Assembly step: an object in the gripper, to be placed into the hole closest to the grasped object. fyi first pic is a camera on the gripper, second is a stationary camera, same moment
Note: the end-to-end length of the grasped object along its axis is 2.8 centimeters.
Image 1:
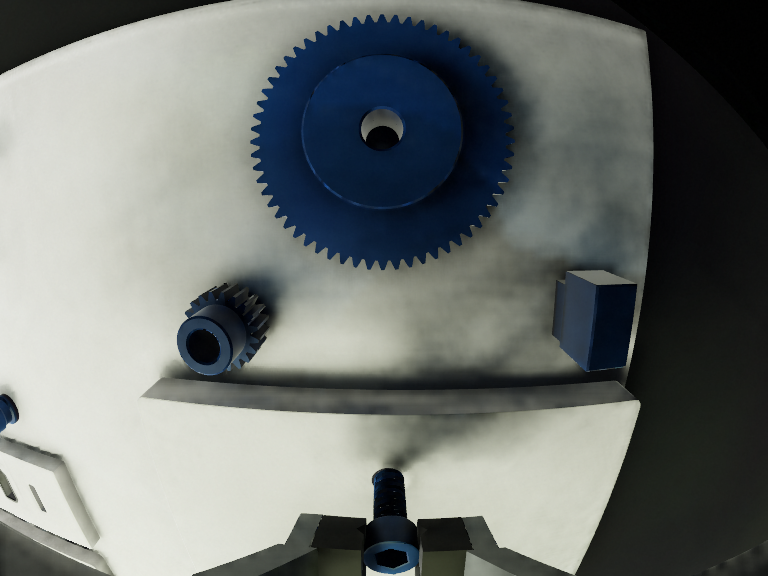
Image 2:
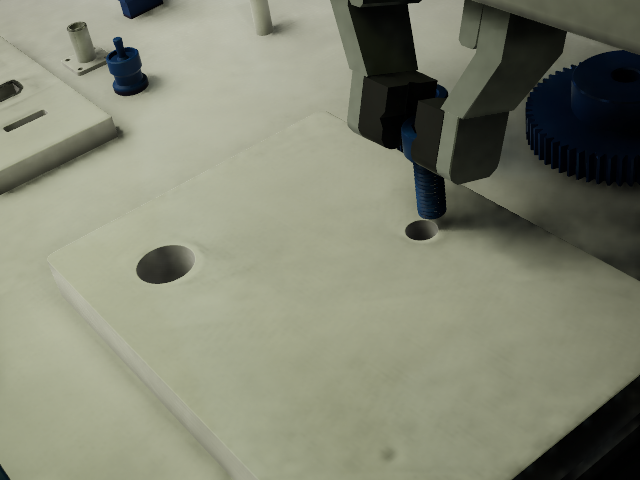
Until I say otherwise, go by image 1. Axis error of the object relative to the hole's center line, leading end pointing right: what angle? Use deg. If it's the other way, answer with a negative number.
-0.6
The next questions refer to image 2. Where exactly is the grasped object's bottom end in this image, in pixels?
(432, 210)
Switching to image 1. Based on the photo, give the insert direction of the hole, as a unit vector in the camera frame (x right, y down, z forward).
[0.00, -0.23, 0.97]
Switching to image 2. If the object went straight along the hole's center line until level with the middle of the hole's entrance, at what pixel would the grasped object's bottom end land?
(433, 222)
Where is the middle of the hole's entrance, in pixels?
(421, 229)
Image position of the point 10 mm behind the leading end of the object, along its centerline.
(429, 181)
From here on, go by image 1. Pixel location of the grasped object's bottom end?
(388, 478)
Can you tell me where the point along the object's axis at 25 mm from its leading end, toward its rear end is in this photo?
(391, 548)
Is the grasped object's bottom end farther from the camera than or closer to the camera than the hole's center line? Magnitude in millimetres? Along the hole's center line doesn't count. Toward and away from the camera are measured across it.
closer, 4.3 mm
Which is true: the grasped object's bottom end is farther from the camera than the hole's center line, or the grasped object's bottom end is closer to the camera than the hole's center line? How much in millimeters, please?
closer, 4.3 mm
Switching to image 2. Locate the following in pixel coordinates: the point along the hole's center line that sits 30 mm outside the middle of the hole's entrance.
(412, 139)
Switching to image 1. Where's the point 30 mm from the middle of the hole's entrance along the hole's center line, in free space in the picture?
(389, 562)
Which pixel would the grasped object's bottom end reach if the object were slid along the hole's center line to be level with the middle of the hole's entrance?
(388, 469)
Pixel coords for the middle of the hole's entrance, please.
(388, 480)
